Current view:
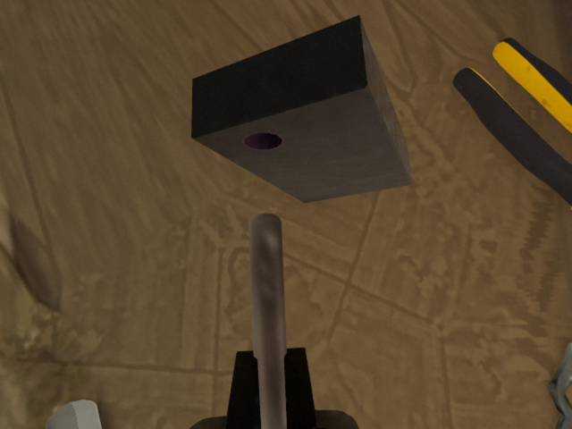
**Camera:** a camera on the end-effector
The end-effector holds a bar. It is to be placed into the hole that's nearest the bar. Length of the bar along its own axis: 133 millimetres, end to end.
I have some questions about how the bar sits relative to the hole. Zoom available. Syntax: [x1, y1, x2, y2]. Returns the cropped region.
[140, 110, 380, 350]
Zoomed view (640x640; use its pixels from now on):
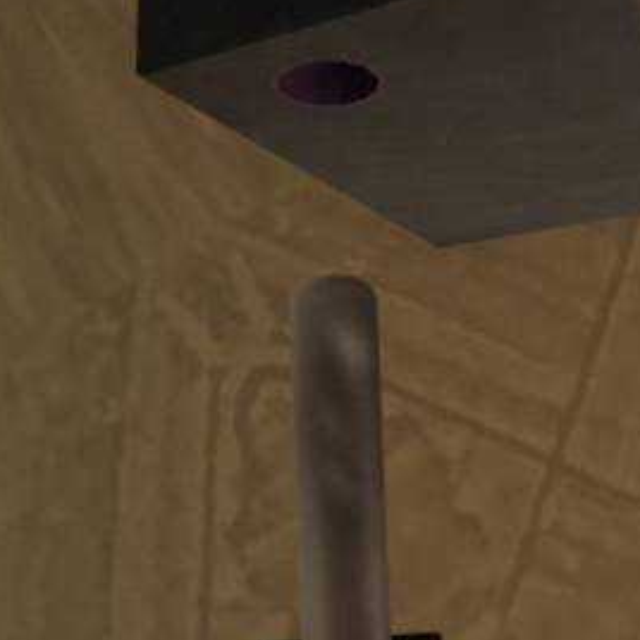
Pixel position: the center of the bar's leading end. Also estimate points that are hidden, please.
[331, 273]
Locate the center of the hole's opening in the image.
[328, 84]
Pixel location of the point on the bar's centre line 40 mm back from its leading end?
[346, 567]
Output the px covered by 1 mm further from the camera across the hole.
3.1
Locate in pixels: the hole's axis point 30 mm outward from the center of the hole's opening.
[335, 291]
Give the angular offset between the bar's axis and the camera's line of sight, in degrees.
88.0 degrees
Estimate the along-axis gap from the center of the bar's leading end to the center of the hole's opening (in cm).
2.70 cm
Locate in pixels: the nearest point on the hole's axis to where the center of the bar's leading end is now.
[335, 269]
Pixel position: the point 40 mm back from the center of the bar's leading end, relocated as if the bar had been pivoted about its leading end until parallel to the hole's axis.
[341, 579]
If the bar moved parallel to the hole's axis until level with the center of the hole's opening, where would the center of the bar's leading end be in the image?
[325, 92]
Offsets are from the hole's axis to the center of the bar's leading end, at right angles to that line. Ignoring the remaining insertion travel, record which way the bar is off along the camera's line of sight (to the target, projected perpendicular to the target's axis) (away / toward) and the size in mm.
Away, 2.4 mm
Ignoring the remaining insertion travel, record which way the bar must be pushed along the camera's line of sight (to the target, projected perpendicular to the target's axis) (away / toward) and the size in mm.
Toward, 2.4 mm
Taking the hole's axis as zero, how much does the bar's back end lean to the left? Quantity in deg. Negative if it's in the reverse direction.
-1.1
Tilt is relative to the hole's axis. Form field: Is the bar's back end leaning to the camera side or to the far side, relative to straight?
The back end leans 12.3° to the far side.
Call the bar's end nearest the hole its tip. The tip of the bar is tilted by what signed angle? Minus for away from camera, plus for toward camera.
+12.3°
